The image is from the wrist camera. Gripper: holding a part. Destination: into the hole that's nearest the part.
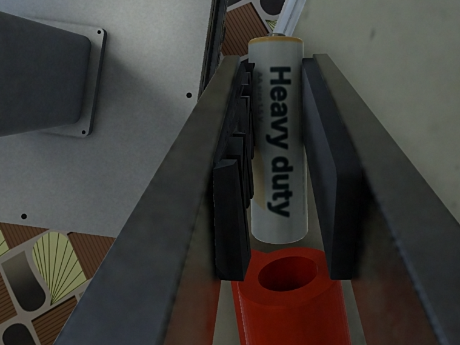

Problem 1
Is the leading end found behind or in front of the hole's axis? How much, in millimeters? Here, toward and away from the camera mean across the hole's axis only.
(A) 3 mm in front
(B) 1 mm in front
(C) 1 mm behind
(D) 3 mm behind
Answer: A

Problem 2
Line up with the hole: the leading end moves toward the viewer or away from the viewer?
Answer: away

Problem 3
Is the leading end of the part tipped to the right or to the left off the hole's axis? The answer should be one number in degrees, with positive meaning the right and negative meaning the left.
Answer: -8

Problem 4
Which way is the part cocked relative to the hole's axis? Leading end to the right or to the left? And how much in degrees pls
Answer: left, 8°
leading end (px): [279, 233]
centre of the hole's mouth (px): [287, 272]
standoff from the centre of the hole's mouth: 11 mm
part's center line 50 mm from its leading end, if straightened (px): [248, 37]
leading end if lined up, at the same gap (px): [280, 228]
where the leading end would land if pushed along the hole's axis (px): [286, 278]
